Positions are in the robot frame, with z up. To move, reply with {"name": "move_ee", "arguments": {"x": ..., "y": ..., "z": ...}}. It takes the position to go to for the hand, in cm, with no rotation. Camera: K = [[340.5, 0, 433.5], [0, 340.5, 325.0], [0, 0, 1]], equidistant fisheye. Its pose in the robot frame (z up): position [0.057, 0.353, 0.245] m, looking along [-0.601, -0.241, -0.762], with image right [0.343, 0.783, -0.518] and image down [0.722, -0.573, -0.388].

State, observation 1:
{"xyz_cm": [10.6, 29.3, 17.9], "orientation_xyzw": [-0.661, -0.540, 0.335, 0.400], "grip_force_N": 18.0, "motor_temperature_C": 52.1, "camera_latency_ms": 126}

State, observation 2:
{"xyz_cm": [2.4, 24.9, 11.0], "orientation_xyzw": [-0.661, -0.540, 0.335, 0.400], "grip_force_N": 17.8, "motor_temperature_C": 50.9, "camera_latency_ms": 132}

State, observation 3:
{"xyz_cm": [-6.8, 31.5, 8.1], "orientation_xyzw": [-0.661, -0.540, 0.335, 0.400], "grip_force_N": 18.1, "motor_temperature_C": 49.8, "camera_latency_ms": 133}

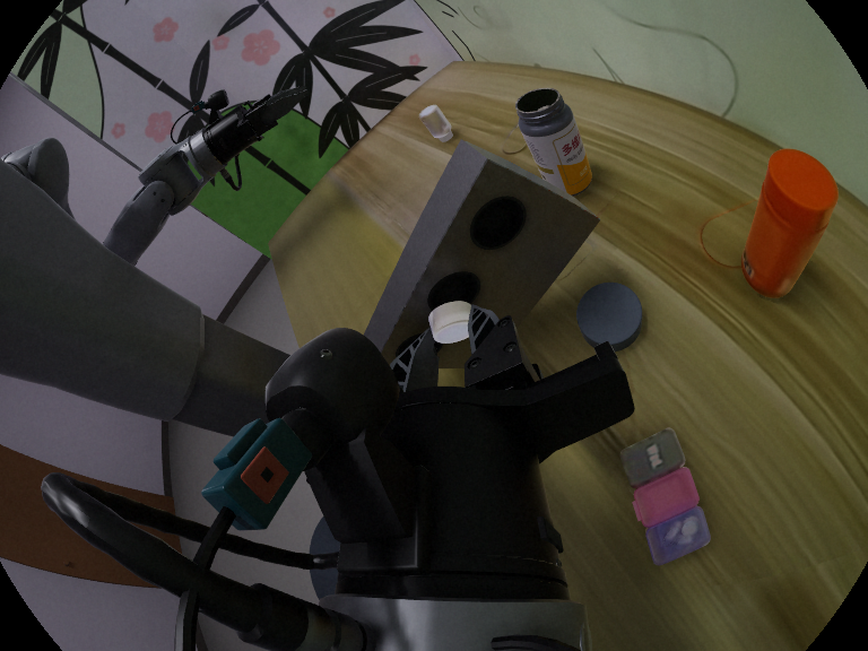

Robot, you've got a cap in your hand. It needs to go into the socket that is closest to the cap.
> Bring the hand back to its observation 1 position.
{"name": "move_ee", "arguments": {"x": 10.6, "y": 29.3, "z": 17.9}}
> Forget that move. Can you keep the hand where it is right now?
{"name": "move_ee", "arguments": {"x": -6.8, "y": 31.5, "z": 8.1}}
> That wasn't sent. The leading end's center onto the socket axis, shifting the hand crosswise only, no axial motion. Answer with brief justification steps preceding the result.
Now at [-6.8, 31.5, 8.1]
Move by [0.0, 0.9, 0.6]
x: -6.8 + 0.0 = -6.8
y: 31.5 + 0.9 = 32.4
z: 8.1 + 0.6 = 8.7
Final answer: {"name": "move_ee", "arguments": {"x": -6.8, "y": 32.4, "z": 8.7}}
